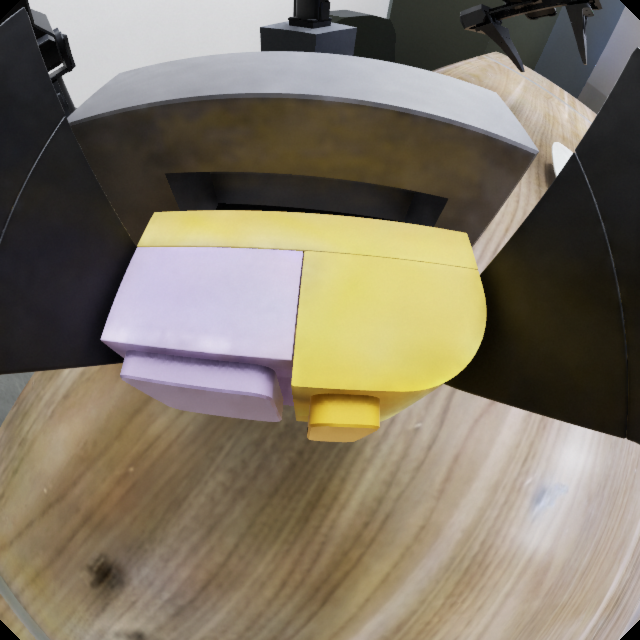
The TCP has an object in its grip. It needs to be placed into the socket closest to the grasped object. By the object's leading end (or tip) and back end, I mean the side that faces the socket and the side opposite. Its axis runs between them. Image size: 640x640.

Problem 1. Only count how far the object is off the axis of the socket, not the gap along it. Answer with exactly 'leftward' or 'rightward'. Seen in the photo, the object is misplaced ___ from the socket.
rightward
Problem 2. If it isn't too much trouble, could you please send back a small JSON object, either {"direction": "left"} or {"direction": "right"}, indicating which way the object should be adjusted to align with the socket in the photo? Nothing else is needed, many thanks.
{"direction": "left"}
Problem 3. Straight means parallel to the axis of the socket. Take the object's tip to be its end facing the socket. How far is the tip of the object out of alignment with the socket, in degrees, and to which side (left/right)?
2 degrees, left
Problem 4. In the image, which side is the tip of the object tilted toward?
Left
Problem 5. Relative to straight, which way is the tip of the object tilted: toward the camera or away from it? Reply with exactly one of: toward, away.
away
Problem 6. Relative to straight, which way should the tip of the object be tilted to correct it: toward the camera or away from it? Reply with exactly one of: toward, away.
toward
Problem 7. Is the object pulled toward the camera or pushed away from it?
pulled
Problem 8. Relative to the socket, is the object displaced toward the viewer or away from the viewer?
Toward the viewer
